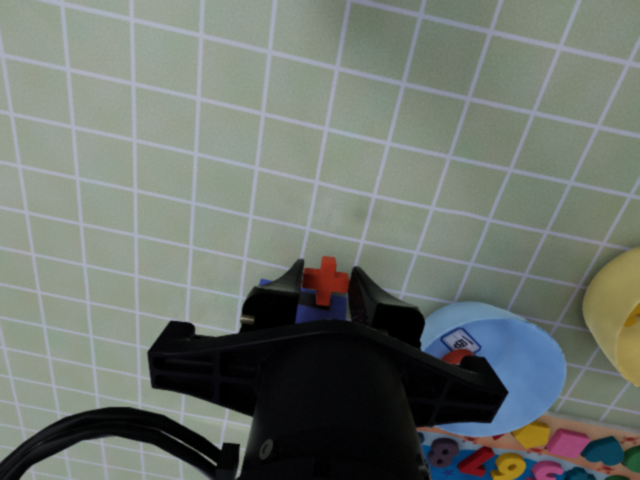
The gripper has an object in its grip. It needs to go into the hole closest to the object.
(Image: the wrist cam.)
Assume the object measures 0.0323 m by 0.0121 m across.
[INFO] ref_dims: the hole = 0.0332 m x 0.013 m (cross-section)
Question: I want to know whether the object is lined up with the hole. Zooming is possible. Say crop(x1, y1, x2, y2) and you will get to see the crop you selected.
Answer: crop(270, 230, 390, 350)
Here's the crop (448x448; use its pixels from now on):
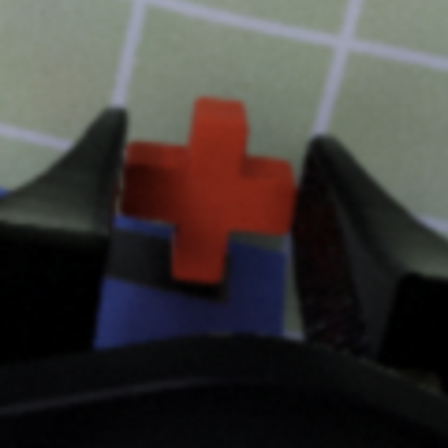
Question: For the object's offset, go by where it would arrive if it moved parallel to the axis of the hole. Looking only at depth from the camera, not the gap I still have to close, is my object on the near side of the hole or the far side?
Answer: It's on the near side.
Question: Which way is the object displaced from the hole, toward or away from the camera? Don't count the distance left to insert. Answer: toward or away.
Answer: toward
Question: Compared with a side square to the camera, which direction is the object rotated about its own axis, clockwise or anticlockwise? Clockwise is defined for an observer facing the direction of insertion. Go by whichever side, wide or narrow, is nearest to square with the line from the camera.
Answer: Anticlockwise
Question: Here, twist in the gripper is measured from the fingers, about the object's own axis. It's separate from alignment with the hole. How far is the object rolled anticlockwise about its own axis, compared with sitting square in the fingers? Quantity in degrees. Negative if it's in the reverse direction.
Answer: -1
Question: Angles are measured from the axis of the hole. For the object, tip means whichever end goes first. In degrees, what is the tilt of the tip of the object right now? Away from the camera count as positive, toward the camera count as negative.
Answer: -19°
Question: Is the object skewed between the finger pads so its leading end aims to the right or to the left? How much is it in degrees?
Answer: 0°
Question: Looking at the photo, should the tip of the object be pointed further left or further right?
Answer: It should be pointed further left.
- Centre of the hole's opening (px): (142, 258)
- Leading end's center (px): (194, 267)
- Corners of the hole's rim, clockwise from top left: (69, 217), (224, 253), (219, 301), (56, 264)
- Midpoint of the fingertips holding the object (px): (209, 175)
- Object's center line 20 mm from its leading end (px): (211, 173)
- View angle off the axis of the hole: 43°
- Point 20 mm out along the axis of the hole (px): (161, 189)
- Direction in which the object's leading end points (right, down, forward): [-0.15, 0.95, 0.28]
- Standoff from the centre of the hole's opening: 8.2 mm
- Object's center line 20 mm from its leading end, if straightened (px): (217, 194)
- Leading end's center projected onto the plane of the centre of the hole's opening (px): (186, 295)
